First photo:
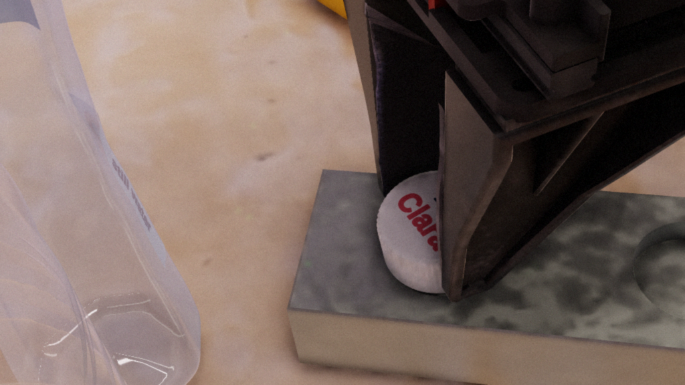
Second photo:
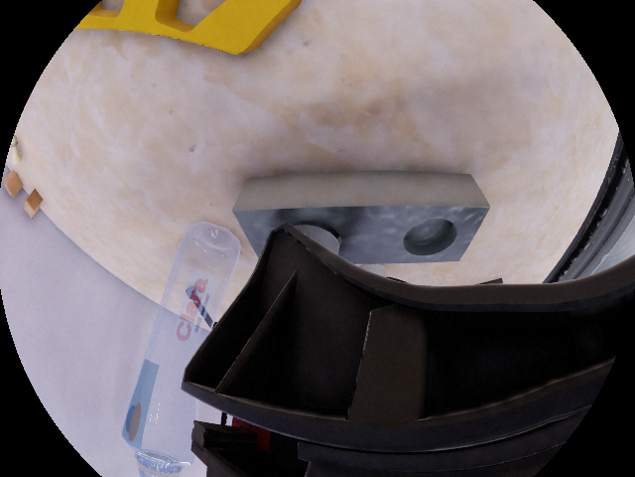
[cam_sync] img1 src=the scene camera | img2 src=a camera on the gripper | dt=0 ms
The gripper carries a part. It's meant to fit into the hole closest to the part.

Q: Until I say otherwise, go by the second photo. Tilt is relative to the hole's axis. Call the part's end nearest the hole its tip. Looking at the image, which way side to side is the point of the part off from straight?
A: Right

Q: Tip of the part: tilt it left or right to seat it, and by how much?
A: Left by 5°

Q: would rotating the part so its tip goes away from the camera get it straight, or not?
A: yes
